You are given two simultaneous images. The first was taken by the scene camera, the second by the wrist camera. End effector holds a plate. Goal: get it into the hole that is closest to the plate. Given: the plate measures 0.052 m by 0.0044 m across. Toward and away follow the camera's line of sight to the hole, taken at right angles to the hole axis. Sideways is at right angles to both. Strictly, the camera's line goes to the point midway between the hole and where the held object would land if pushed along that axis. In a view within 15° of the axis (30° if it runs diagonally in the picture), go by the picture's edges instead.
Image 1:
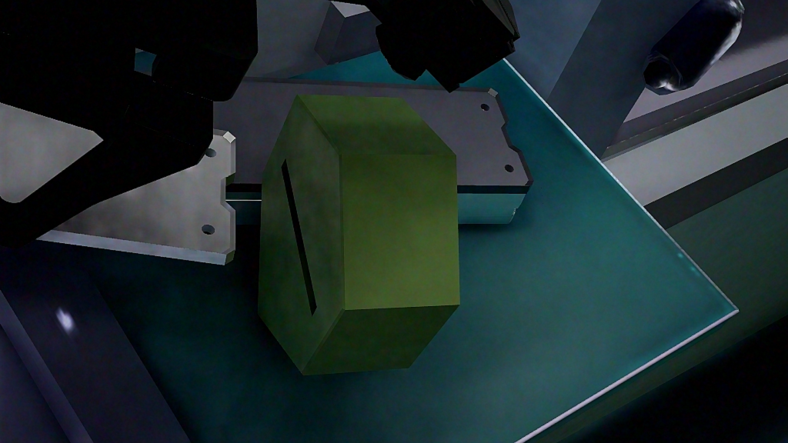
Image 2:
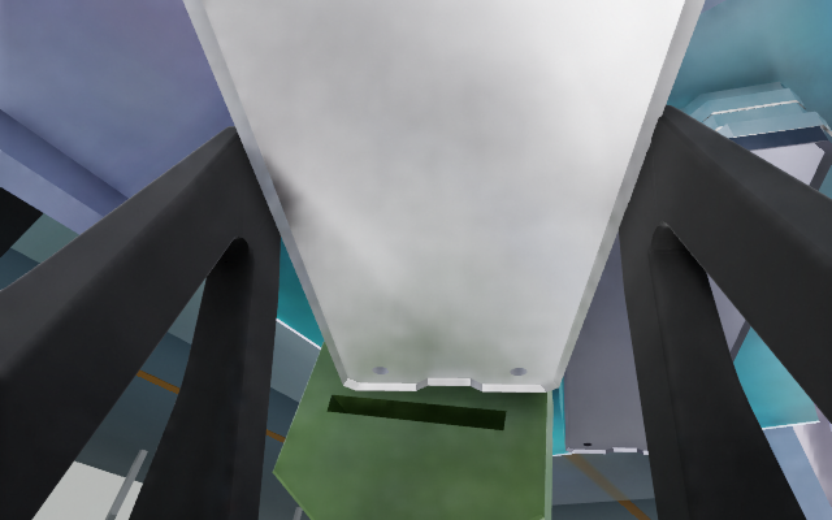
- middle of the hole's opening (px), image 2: (411, 411)

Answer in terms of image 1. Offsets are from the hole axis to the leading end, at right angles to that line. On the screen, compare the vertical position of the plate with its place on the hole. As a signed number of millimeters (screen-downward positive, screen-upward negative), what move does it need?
+12 mm

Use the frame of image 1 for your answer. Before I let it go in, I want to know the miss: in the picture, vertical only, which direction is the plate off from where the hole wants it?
Up
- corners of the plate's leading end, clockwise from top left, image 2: (352, 374), (551, 376), (553, 392), (350, 390)
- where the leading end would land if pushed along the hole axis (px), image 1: (289, 195)
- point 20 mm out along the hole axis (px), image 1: (233, 235)

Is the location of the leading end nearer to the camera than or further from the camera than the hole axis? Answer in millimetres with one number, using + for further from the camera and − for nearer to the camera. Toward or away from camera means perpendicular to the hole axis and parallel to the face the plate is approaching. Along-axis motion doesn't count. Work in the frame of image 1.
+9

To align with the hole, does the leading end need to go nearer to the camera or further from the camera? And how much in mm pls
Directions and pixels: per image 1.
nearer, 9 mm
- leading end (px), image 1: (234, 196)
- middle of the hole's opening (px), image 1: (298, 234)

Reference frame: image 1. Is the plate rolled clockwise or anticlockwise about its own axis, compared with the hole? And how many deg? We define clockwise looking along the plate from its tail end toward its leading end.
anticlockwise, 10 degrees

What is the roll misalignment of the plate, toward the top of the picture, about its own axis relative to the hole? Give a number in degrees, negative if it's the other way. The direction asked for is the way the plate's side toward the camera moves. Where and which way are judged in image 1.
+10
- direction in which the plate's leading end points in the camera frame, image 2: [0.07, 0.66, 0.75]
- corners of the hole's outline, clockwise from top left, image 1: (285, 157), (317, 308), (311, 316), (281, 166)
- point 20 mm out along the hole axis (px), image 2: (390, 377)
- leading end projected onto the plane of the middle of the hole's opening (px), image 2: (461, 412)

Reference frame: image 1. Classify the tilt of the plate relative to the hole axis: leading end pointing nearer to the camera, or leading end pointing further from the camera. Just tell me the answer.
nearer
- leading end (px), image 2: (449, 383)

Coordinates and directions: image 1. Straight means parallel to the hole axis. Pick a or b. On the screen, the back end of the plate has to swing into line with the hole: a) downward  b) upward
a

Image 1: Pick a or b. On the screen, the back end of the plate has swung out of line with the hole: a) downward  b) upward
b
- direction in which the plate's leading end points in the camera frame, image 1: [0.95, 0.15, 0.29]
